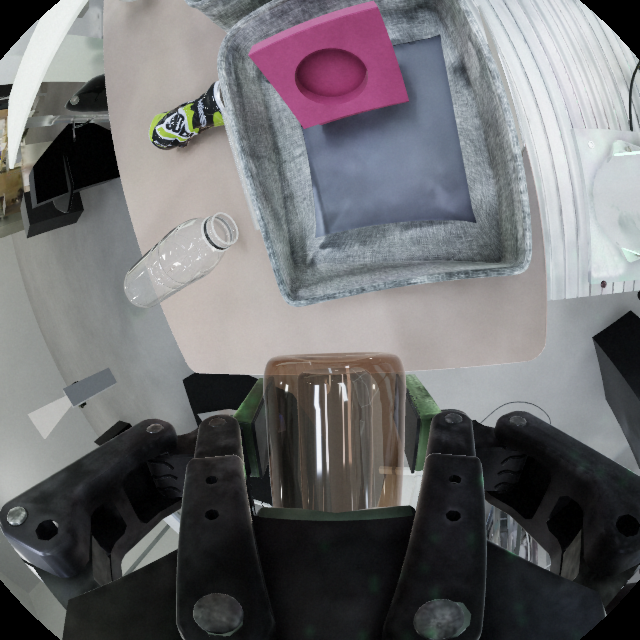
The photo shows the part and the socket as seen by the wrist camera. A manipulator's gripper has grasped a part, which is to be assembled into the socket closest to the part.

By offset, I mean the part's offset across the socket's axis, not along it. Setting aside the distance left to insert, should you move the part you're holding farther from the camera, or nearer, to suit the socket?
Farther
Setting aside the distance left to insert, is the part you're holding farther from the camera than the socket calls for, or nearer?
Nearer
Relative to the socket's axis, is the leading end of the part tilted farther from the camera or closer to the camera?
Closer
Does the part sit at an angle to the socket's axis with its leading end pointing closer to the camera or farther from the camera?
Closer
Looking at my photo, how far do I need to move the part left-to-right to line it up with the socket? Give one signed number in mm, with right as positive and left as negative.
+3.2 mm
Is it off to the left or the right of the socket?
left
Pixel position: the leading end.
(333, 353)
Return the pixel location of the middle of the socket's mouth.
(331, 78)
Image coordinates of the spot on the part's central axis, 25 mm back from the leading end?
(335, 419)
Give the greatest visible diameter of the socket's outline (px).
73
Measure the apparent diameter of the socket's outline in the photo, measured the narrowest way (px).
56
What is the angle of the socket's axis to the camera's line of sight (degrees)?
29.2
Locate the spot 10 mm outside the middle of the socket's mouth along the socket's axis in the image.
(331, 84)
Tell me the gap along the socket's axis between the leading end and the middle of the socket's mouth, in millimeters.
197.7
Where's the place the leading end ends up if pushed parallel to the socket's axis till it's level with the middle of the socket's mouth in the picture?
(326, 66)
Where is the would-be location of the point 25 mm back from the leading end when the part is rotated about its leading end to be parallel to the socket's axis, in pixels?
(333, 421)
